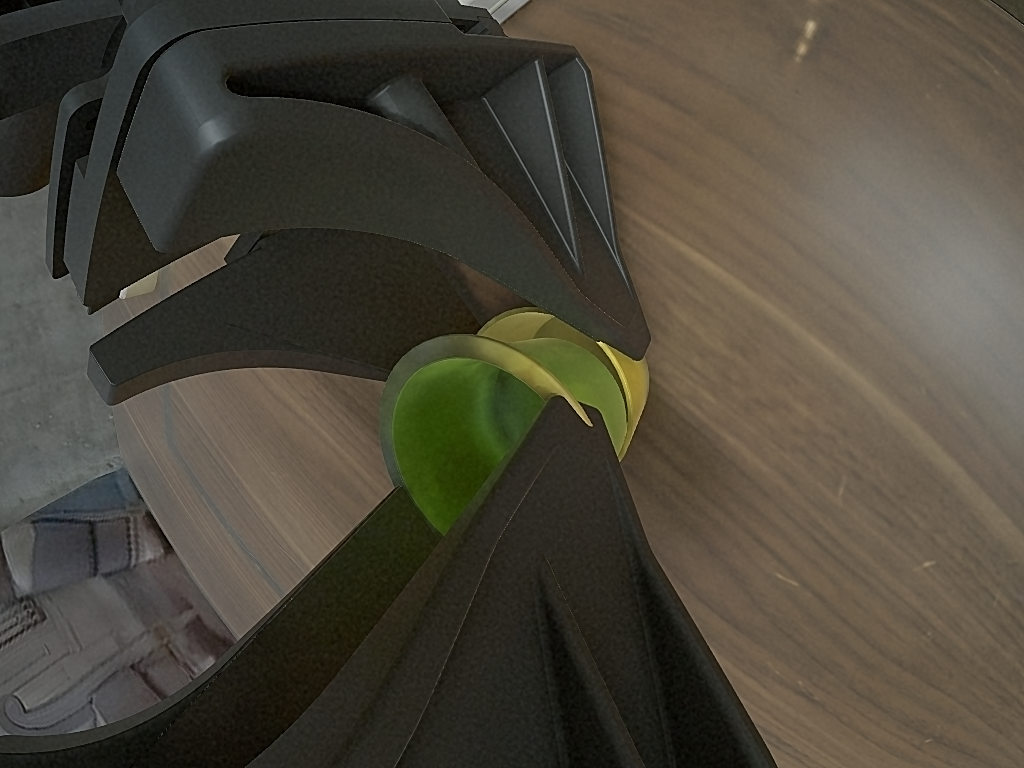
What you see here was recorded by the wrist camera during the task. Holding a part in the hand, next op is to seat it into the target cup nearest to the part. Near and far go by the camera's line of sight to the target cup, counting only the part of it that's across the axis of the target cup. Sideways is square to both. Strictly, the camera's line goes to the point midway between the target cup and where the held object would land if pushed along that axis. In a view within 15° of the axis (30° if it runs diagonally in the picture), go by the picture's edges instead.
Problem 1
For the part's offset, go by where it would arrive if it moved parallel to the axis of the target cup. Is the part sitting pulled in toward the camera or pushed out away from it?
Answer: Pulled in toward the camera, 4 mm.

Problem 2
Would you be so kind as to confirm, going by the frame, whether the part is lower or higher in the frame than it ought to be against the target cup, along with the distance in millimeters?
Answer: Lower, 4 mm

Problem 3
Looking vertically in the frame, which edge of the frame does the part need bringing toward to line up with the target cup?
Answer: The top edge
